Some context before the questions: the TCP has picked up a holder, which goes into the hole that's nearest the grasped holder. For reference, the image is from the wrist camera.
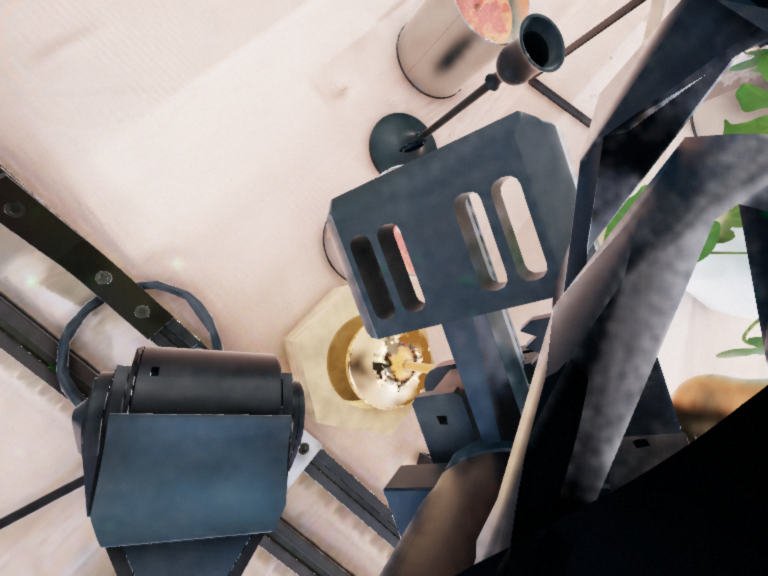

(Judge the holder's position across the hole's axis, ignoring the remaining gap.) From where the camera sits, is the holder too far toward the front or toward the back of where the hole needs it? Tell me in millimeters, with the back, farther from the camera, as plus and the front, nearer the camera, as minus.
+13.1 mm
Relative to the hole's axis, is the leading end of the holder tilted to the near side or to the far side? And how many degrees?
Far side, 0.5°
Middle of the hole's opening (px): (372, 360)
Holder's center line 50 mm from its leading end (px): (421, 367)
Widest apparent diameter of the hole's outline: 96 px
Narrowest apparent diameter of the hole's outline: 86 px
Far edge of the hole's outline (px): (412, 368)
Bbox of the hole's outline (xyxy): [326, 313, 413, 408]
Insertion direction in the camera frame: [-0.41, 0.07, 0.91]
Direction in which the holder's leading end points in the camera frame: [-0.41, 0.08, 0.91]
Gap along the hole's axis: 0.8 mm
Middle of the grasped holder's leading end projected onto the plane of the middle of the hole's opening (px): (388, 362)
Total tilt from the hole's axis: 1.0°
